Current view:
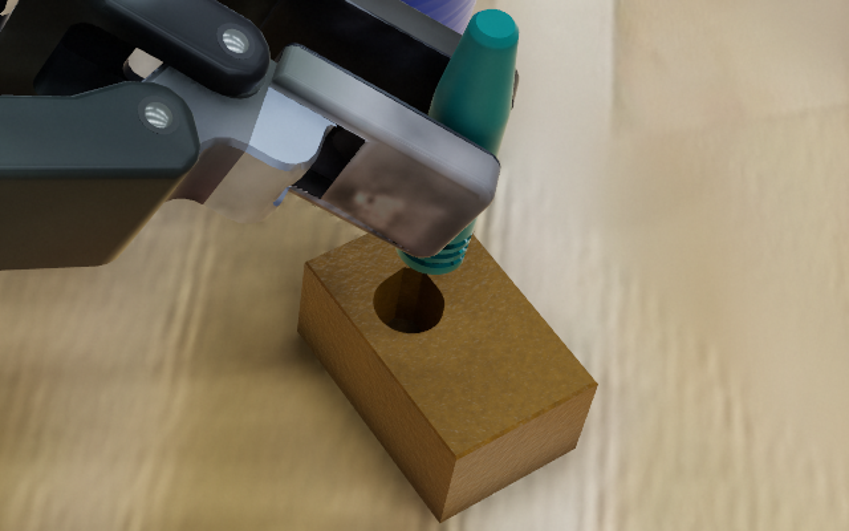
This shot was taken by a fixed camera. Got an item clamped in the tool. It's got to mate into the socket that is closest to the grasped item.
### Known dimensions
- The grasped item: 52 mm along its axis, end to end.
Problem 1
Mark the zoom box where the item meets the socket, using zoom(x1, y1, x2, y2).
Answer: zoom(240, 0, 670, 430)
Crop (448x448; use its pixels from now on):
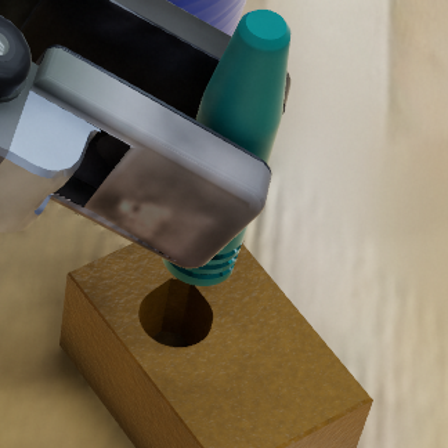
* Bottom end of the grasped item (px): [198, 253]
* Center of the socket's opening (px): [176, 312]
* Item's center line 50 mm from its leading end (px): [264, 32]
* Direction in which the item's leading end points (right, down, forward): [-0.18, 0.59, 0.79]
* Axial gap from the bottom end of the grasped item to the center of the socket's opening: 25.8 mm
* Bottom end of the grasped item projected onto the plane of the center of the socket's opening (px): [179, 348]
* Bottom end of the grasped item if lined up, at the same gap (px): [195, 216]
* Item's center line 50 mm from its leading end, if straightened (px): [244, 26]
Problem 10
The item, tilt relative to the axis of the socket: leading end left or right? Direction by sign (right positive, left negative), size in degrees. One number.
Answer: -3.3
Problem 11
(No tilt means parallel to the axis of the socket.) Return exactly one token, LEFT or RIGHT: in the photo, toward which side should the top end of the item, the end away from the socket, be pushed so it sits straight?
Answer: LEFT
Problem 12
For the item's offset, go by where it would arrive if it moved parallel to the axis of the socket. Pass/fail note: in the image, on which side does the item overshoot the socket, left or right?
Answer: Right
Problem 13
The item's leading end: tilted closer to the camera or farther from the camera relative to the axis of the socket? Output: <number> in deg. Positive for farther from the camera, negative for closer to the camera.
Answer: +0.2
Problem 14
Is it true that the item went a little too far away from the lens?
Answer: No
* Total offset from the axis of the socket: 7.4 mm
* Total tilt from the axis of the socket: 3.3 deg
